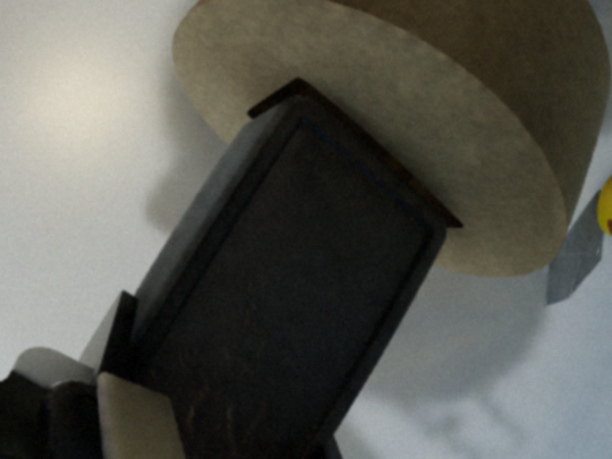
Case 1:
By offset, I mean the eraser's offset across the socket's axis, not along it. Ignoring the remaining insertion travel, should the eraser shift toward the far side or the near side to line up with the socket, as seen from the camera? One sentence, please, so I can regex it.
It should shift toward the far side.
